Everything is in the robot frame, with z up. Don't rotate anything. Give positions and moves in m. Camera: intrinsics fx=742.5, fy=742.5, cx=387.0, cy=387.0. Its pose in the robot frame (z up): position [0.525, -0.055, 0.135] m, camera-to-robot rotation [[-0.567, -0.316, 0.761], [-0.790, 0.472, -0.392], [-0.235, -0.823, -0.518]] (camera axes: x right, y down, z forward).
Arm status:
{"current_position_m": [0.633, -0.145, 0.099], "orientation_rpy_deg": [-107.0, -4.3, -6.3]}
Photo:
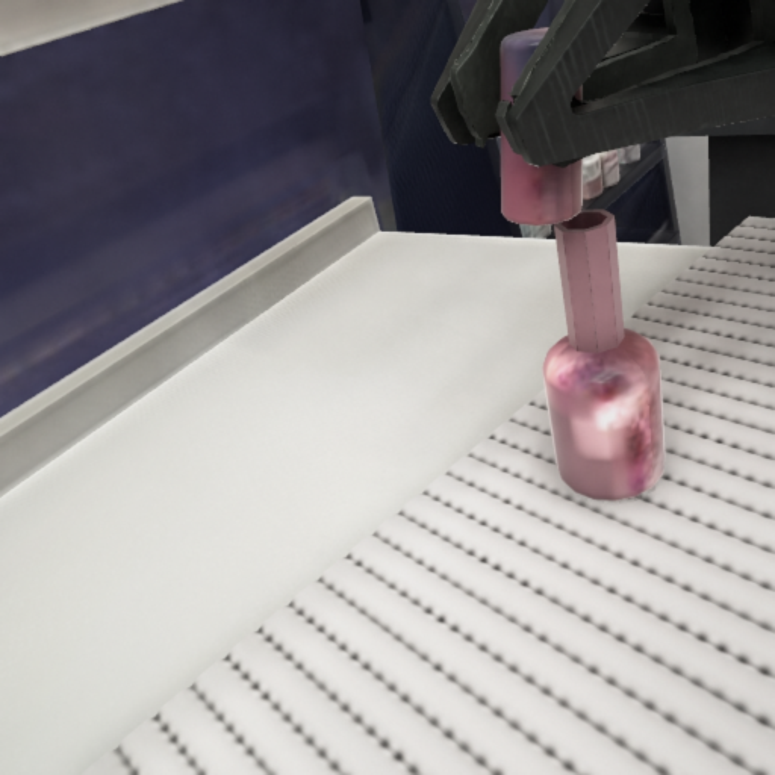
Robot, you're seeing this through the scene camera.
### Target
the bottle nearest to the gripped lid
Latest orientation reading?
[-107.0, -4.3, -6.3]

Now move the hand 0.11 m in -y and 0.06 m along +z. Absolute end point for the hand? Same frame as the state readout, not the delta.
[0.633, -0.255, 0.159]
